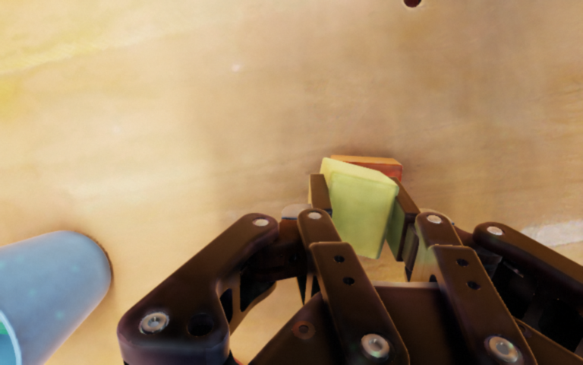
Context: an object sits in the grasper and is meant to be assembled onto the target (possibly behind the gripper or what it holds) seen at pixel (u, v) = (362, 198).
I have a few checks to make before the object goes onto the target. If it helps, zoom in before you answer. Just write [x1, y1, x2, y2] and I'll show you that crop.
[260, 120, 430, 290]
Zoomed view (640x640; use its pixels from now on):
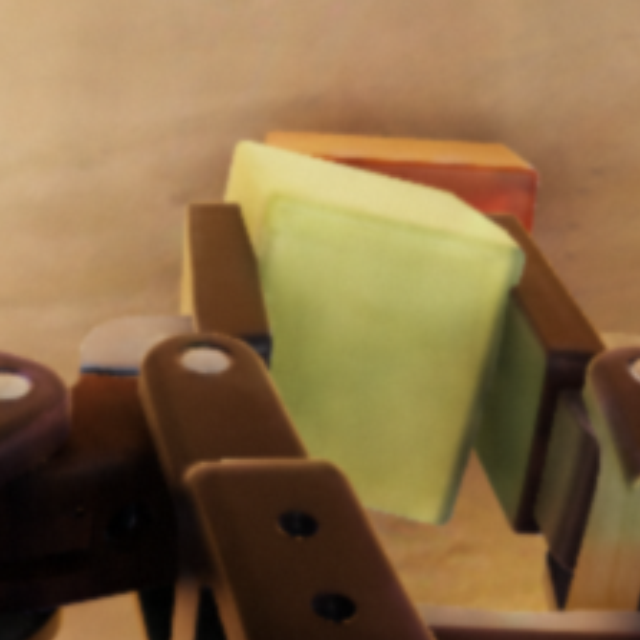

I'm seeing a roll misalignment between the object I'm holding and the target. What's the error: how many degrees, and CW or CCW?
9° CW

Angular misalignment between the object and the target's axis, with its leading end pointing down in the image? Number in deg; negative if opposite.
-4

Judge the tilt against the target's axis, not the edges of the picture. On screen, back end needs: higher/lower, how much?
Higher, 4°

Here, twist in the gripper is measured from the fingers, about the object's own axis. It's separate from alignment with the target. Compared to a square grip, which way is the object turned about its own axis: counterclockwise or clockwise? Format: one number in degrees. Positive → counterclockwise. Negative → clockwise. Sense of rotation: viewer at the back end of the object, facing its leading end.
-8

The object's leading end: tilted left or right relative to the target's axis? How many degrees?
left, 1°

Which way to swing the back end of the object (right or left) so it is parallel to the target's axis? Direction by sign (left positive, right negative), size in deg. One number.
1

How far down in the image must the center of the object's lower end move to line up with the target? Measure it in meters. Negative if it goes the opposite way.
0.0026

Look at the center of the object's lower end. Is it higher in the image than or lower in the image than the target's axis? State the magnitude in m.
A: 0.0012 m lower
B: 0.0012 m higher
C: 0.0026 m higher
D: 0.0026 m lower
C

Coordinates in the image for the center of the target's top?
(386, 296)

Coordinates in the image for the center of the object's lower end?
(318, 283)

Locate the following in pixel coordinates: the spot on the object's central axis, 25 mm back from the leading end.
(331, 345)

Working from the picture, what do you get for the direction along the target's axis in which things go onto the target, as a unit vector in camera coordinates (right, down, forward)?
[0.11, -0.19, 0.98]

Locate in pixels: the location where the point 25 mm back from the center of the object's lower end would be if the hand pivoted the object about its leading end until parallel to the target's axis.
(327, 332)

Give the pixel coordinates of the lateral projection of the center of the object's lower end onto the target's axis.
(389, 304)

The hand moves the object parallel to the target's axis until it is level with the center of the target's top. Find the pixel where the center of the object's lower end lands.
(316, 275)
